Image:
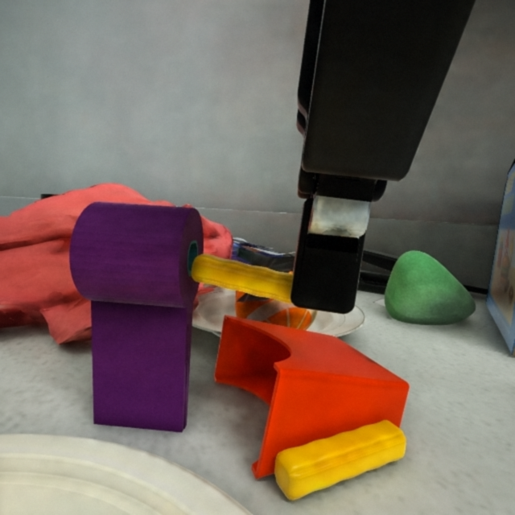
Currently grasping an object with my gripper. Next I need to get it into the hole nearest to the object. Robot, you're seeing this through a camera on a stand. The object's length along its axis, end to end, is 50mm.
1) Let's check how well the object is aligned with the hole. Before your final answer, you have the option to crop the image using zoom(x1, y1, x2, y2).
zoom(140, 180, 320, 360)
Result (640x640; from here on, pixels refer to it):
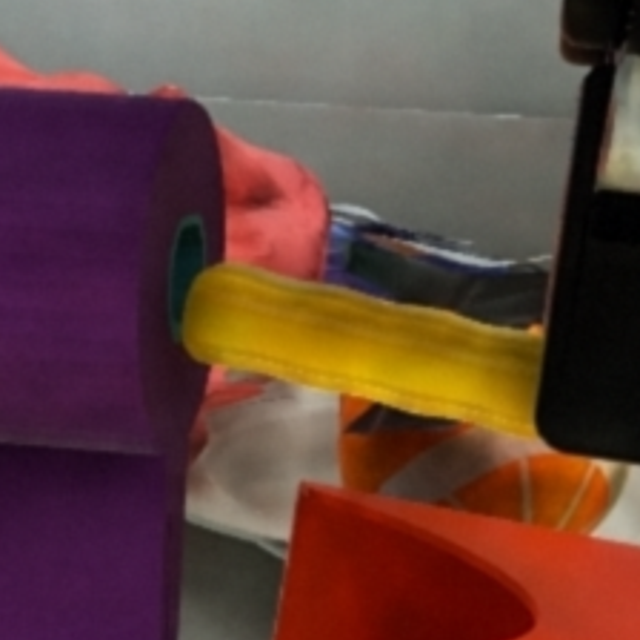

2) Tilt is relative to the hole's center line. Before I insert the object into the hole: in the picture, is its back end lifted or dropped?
Dropped

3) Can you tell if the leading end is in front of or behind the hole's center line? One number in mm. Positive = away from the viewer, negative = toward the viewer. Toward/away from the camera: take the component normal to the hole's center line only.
-1.8

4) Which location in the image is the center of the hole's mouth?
(188, 276)

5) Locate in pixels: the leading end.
(195, 304)

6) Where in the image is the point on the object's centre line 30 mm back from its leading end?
(461, 368)

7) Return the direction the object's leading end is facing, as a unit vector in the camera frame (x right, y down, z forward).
[-0.97, -0.23, 0.08]

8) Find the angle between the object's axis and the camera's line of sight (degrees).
75°

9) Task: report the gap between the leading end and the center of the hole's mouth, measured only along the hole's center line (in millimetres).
1.5 mm

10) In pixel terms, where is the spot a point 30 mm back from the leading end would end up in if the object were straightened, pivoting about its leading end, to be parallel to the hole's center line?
(467, 325)

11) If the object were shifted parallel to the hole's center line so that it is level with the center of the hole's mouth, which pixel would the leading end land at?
(182, 303)
